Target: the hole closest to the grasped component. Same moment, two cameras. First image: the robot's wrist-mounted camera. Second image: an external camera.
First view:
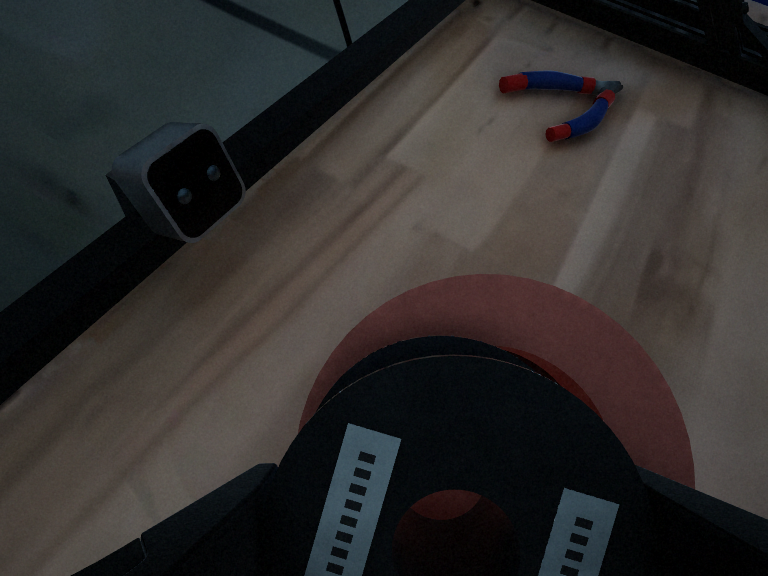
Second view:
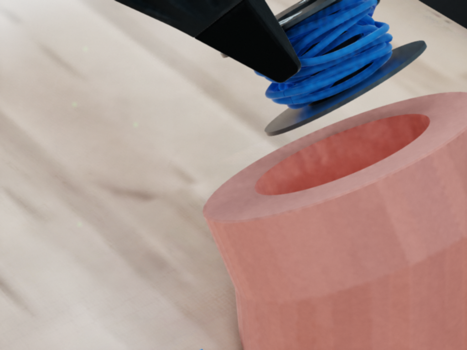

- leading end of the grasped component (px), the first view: (440, 474)
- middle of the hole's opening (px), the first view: (490, 470)
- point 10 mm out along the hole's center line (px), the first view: (496, 478)
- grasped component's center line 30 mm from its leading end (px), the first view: (452, 535)
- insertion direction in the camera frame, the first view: [0.05, 0.13, 0.99]
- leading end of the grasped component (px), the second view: (345, 89)
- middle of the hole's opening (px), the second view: (341, 153)
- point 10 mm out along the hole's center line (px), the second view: (331, 130)
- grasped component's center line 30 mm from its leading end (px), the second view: (308, 22)
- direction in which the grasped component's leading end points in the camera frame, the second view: [0.49, 0.86, 0.14]
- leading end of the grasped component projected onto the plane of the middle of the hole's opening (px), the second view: (364, 136)
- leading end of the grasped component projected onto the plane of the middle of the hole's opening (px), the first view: (436, 458)
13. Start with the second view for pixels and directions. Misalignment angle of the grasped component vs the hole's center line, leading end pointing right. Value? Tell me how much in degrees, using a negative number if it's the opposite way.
7
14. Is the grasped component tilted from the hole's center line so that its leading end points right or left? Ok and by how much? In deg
right, 7°
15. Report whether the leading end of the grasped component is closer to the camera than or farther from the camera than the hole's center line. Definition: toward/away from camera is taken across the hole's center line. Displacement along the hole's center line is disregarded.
farther
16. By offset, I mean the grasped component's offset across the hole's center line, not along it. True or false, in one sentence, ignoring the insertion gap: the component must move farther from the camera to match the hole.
False, it must not move farther from the camera.
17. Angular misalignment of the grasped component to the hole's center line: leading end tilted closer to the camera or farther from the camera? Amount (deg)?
closer, 4°
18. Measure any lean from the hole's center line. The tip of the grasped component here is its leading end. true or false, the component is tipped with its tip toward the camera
true
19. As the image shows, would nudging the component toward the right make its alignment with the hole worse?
Yes
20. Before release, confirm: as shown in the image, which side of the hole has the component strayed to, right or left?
Right
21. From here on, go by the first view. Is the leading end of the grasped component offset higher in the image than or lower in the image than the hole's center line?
higher
